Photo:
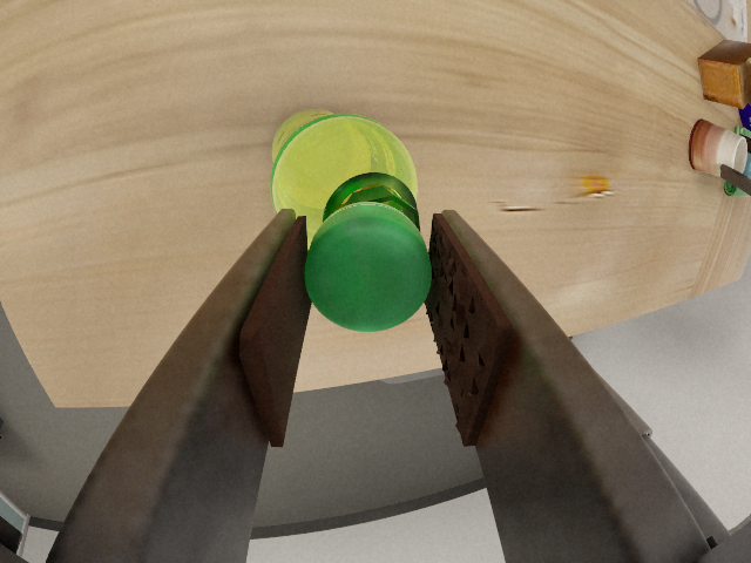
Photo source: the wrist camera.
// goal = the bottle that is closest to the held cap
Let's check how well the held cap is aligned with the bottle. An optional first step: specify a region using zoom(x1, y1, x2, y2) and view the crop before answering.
zoom(240, 120, 490, 370)
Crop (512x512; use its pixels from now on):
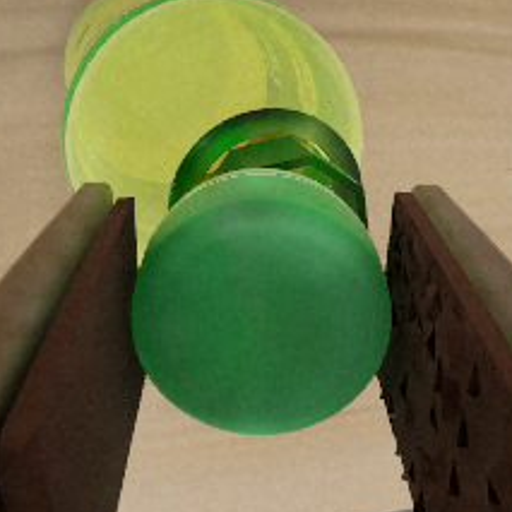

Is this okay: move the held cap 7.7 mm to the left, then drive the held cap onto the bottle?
No. That move goes the wrong way. Swing the held cap's back end 14° to the right, pivoting on its leading end. Shift the held cap 7.7 mm to the right. Then slide it straight on.
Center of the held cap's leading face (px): [260, 278]
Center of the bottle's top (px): [293, 237]
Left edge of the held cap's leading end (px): [147, 280]
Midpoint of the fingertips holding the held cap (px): [260, 286]
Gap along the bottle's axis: 11.2 mm
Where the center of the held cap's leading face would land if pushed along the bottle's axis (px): [241, 245]
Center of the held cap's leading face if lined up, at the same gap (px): [318, 268]
